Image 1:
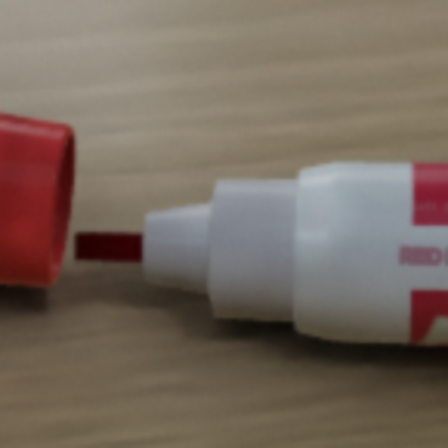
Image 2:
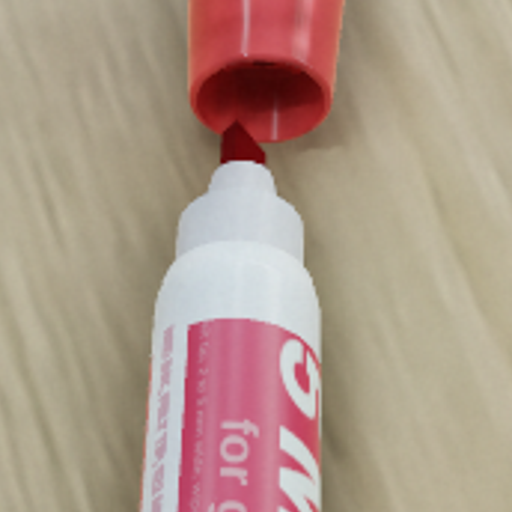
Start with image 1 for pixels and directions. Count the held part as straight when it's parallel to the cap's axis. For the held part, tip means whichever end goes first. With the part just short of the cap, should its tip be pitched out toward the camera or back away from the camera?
Out toward the camera
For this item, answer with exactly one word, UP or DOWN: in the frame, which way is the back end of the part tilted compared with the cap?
UP
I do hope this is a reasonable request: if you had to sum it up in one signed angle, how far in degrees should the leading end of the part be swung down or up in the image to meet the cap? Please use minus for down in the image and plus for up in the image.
+5°
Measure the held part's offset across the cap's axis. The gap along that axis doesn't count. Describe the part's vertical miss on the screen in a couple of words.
Too far down
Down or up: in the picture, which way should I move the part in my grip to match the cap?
up
